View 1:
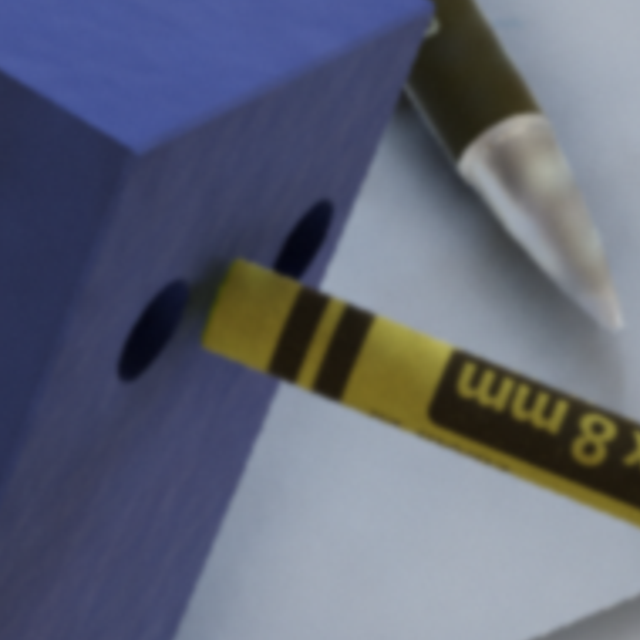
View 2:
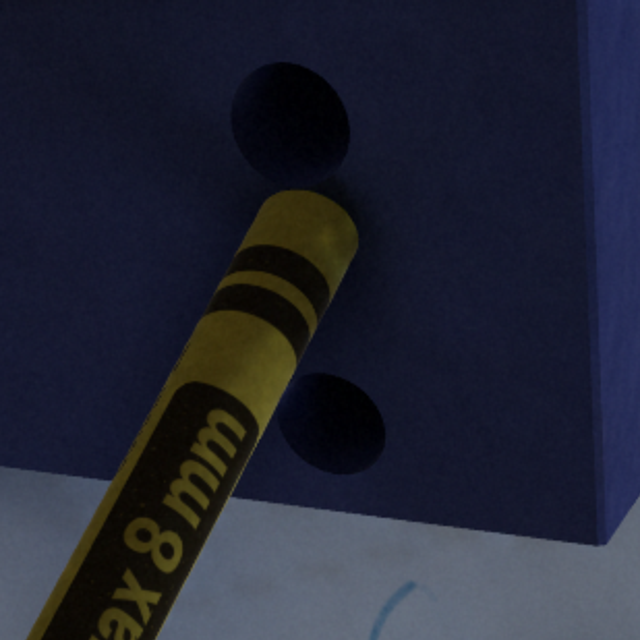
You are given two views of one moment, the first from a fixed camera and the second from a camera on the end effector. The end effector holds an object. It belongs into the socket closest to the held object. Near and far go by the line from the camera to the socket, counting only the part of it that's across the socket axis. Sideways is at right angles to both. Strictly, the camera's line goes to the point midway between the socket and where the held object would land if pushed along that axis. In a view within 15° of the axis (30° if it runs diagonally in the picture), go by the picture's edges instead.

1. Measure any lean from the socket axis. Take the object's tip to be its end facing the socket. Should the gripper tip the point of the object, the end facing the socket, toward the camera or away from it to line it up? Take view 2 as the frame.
Away from it
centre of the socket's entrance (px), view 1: [153, 330]
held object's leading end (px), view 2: [310, 226]
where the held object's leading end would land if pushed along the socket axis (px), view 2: [319, 216]
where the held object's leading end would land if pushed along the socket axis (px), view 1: [202, 291]
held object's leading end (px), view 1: [217, 301]
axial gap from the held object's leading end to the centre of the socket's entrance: 1.6 mm
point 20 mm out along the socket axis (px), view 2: [157, 253]
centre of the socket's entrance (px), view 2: [289, 126]
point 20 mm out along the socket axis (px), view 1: [352, 453]
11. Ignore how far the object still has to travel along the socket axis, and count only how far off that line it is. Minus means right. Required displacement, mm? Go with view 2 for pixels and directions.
6.6 mm
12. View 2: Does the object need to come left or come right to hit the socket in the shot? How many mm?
Left, 6.6 mm
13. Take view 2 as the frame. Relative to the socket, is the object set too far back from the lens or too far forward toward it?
Too far back from the lens, 3.6 mm.
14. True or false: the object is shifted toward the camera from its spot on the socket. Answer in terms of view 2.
False
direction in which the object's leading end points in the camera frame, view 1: [-0.92, -0.38, 0.06]
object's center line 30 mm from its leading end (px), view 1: [550, 438]
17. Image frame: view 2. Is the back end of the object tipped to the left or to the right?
right
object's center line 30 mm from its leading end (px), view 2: [151, 526]
